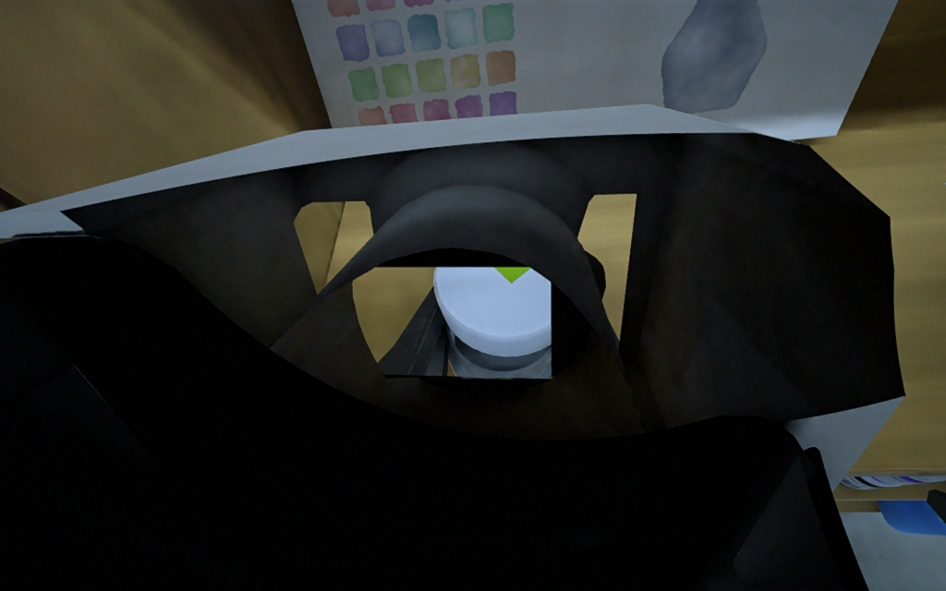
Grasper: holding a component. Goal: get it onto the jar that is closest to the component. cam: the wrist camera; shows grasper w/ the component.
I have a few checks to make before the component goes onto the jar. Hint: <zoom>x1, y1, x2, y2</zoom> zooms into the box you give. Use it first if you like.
<zoom>350, 180, 600, 430</zoom>
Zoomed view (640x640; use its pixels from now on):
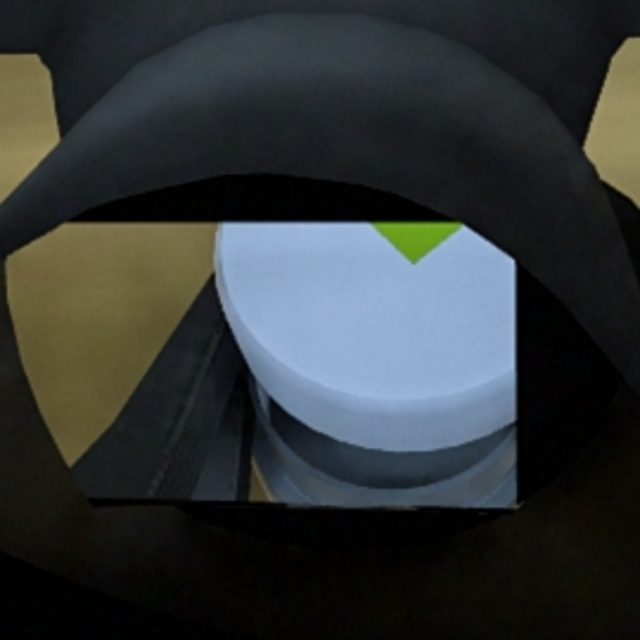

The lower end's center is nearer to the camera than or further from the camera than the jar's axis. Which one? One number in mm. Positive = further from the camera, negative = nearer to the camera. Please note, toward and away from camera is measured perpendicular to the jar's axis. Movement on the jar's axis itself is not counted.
4.8

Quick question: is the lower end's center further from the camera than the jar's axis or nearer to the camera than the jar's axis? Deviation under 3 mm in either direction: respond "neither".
further
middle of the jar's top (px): [391, 356]
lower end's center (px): [405, 286]
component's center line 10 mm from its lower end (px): [403, 247]
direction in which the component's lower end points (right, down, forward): [0.12, 0.48, 0.87]
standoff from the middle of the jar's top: 10.8 mm
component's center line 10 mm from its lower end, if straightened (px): [403, 245]
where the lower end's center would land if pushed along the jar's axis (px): [408, 325]
